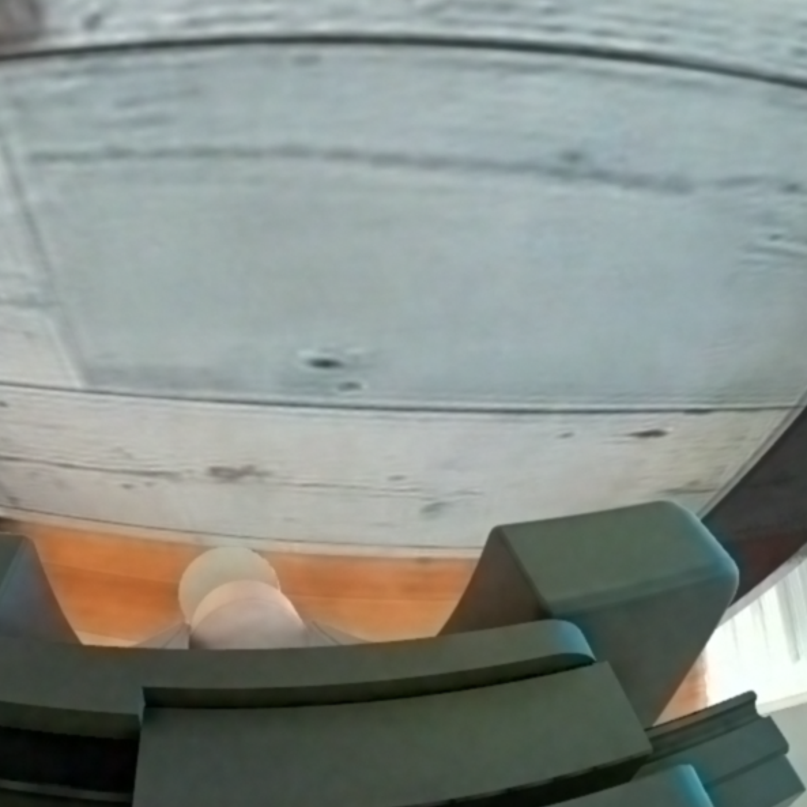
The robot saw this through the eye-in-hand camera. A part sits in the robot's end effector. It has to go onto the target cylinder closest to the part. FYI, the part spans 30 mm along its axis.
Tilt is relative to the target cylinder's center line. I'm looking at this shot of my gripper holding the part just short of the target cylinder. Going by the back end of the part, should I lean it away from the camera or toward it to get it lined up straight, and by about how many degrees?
Away from the camera, 28°
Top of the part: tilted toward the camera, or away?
Toward
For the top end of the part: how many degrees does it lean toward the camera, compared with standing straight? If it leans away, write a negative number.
+28°
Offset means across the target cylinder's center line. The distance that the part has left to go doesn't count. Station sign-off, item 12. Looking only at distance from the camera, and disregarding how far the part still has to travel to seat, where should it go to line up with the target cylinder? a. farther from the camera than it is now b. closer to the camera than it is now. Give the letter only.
a
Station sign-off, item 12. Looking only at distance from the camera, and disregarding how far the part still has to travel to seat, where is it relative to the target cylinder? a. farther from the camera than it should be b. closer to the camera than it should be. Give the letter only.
b
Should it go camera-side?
No.
